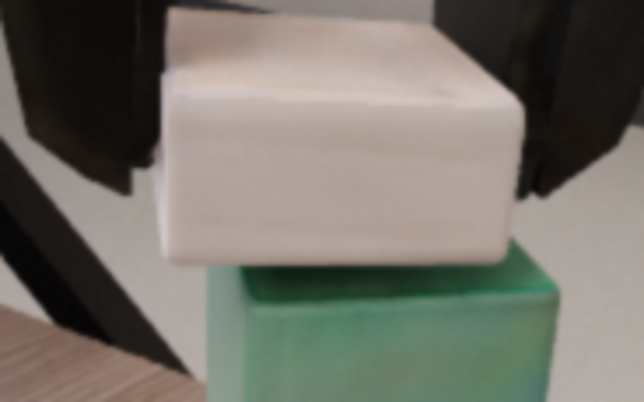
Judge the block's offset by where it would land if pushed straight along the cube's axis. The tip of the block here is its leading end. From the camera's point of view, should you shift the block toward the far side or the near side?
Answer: The far side
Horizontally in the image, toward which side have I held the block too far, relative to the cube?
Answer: The left.
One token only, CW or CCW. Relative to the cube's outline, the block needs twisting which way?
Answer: CCW
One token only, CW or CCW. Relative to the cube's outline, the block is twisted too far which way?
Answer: CW
